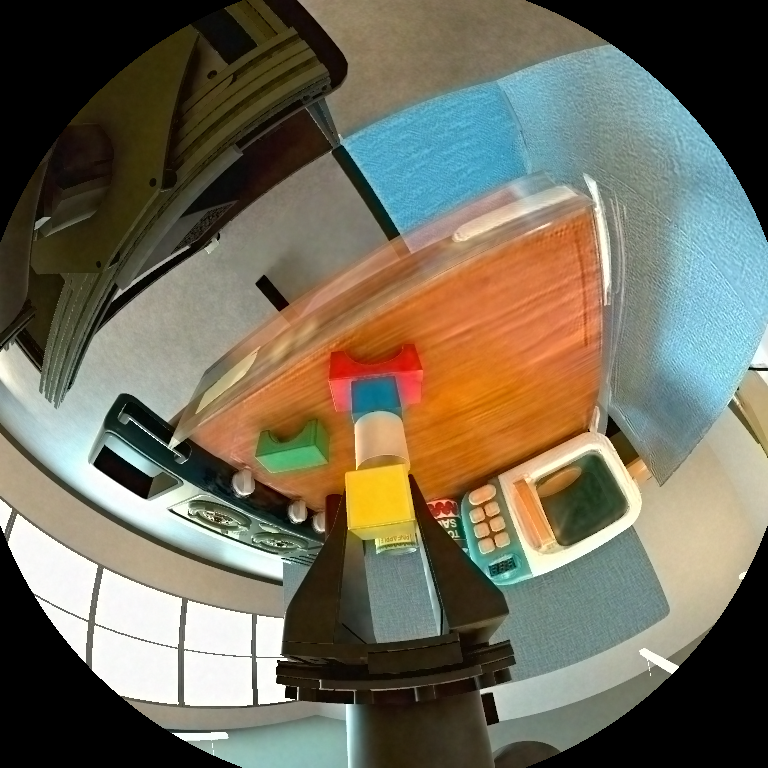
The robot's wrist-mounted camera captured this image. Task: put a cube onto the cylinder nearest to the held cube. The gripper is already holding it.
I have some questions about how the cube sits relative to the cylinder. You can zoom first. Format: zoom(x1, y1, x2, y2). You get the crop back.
zoom(290, 410, 440, 560)
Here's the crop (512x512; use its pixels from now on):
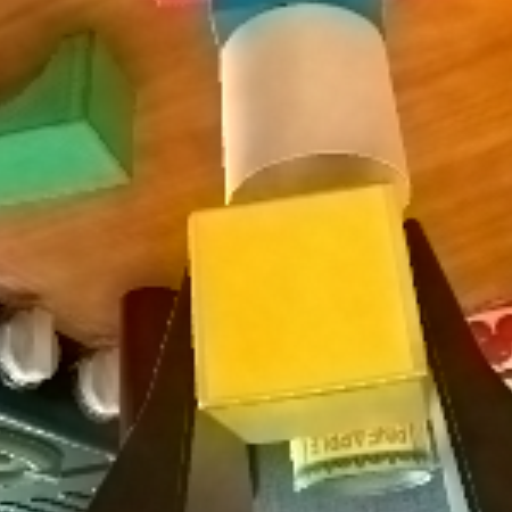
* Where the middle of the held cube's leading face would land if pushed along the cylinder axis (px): (302, 198)
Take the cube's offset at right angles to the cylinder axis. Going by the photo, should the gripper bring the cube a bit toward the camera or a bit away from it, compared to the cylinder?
A bit away from the camera, 3 mm.
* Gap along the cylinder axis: 6 mm
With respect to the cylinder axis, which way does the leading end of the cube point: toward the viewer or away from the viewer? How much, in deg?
7° toward
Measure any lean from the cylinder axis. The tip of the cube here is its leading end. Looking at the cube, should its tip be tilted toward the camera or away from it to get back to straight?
away
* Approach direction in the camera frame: [-0.10, -0.66, 0.74]
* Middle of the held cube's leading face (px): (306, 233)
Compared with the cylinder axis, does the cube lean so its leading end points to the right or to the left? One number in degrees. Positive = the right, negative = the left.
-1
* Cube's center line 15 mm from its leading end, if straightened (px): (315, 324)
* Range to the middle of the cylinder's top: 15.0 cm
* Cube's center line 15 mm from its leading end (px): (318, 328)
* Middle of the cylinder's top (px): (319, 205)
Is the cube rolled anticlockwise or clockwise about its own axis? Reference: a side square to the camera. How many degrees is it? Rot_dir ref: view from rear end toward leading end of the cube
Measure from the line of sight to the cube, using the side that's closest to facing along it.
6° anticlockwise
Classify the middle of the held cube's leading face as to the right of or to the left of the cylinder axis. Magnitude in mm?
2 mm left
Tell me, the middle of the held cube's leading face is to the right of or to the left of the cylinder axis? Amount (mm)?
2 mm left
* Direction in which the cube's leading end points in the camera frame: [-0.12, -0.74, 0.66]
